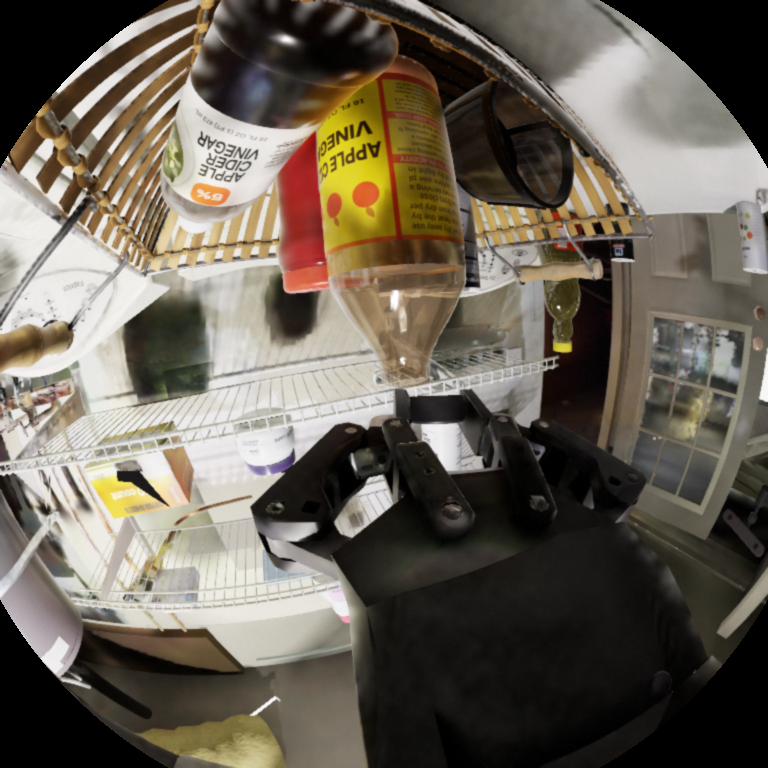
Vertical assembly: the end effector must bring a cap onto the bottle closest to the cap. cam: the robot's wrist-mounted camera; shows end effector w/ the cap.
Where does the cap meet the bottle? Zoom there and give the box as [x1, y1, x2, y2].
[360, 290, 550, 480]
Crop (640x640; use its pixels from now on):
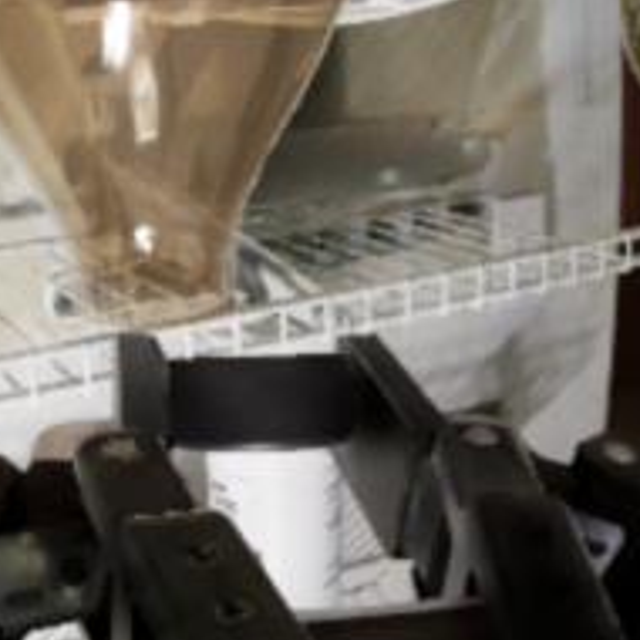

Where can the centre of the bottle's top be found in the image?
(155, 304)

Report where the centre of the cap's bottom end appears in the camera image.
(256, 357)

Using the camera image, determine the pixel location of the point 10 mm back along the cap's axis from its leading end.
(258, 421)

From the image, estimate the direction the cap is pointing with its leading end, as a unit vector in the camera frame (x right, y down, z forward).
[-0.02, -1.00, 0.07]

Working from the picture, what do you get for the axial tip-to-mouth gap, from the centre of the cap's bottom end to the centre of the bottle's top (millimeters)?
8.3

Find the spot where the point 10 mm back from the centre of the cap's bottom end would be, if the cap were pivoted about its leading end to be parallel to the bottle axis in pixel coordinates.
(258, 416)

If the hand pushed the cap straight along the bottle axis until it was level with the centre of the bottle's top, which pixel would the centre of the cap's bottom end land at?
(255, 306)

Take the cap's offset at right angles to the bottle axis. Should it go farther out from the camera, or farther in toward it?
Farther out from the camera, 4.1 mm.

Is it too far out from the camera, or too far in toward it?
Too far in toward the camera, 4.1 mm.

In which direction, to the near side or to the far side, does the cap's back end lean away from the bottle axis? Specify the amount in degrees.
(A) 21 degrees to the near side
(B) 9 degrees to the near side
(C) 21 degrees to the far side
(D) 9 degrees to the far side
A

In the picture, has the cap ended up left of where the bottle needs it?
No

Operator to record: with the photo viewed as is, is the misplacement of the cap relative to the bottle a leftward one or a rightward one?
Rightward

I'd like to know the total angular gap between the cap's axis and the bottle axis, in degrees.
21
